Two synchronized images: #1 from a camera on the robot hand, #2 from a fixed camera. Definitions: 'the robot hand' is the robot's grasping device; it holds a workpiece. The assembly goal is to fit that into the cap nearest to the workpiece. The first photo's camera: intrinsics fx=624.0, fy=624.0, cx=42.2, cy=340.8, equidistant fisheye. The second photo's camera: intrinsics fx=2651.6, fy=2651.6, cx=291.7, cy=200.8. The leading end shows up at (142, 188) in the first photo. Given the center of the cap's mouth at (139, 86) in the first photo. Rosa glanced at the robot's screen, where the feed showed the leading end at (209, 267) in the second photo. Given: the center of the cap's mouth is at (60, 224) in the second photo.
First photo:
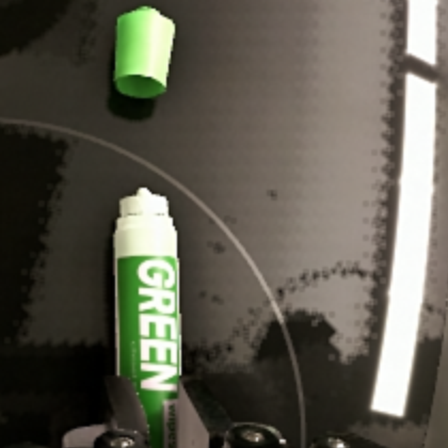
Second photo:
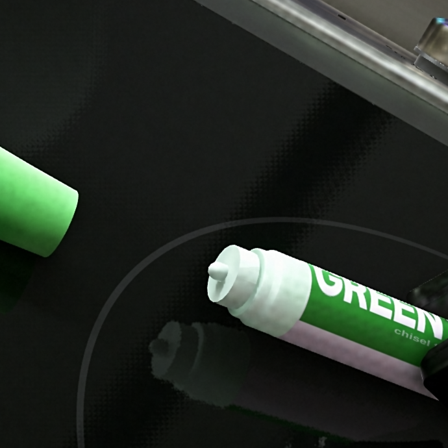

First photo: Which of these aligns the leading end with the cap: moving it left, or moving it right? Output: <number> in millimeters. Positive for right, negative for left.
-4

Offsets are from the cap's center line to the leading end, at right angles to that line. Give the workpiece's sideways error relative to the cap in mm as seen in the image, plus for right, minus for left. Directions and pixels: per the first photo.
+4 mm

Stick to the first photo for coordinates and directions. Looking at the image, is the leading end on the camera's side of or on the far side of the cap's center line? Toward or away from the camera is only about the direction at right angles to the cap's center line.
Camera's side

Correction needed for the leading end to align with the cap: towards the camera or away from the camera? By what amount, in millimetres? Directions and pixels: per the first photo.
Away, 3 mm

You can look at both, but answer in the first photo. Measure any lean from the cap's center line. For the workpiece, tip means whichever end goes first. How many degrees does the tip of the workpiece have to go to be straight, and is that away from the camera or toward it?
3°, away from the camera

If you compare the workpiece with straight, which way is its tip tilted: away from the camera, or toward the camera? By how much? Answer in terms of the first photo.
Toward the camera, 3 degrees

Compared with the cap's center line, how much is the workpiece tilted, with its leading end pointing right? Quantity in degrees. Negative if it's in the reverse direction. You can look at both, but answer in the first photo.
-9

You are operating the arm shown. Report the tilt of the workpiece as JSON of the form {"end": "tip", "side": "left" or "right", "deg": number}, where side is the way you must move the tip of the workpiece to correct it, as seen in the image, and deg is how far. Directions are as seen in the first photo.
{"end": "tip", "side": "right", "deg": 9}

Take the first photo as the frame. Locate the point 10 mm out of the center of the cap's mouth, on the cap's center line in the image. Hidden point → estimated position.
(136, 114)

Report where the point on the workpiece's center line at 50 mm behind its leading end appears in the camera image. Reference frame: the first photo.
(148, 362)

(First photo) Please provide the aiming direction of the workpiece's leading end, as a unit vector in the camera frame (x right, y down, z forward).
[-0.02, -1.00, 0.02]

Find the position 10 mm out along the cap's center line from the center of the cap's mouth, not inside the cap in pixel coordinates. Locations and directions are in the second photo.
(101, 243)

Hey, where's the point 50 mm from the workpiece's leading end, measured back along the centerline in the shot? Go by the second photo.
(394, 340)

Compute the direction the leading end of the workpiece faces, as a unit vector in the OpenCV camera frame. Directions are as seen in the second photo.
[-0.83, -0.34, -0.44]

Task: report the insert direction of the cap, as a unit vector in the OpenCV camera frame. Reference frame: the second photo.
[-0.85, -0.42, -0.30]

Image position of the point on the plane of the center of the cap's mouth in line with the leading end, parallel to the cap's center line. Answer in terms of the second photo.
(70, 200)

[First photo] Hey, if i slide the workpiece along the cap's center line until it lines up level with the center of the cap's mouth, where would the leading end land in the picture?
(154, 83)
